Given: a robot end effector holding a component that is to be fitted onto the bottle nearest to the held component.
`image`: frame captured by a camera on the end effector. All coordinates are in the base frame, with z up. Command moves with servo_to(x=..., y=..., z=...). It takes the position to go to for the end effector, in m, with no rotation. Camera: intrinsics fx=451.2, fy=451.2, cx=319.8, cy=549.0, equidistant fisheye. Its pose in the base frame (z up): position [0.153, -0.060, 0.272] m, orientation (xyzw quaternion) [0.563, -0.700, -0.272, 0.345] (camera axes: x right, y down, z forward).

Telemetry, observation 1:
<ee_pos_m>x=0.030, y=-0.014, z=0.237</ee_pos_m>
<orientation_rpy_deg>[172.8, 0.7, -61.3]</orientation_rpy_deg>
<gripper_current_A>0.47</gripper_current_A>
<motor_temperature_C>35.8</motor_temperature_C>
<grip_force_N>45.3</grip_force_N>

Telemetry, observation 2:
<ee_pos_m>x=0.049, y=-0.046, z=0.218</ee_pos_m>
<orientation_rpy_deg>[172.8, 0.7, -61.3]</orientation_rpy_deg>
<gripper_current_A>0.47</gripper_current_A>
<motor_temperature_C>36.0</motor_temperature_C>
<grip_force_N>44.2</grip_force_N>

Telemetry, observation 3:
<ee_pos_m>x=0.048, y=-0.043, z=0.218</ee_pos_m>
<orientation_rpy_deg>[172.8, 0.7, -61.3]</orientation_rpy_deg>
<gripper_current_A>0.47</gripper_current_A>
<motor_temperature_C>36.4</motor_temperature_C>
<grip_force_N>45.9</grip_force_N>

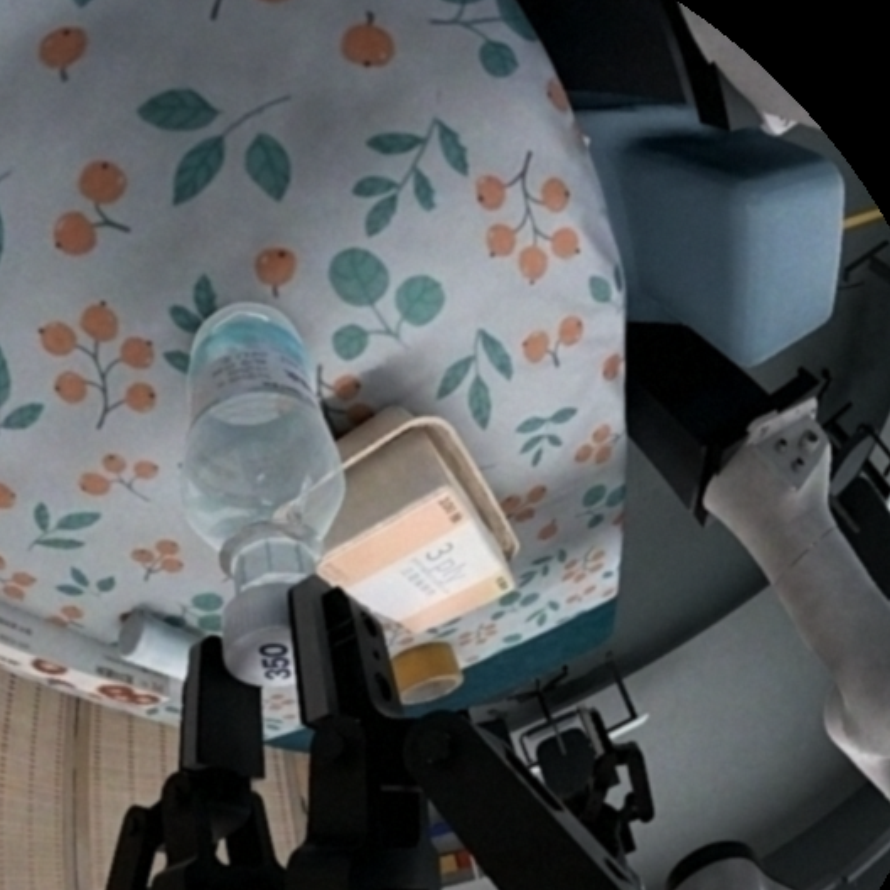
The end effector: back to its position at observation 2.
servo_to(x=0.049, y=-0.046, z=0.218)
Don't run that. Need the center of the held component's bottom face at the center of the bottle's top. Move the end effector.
servo_to(x=0.048, y=-0.045, z=0.212)
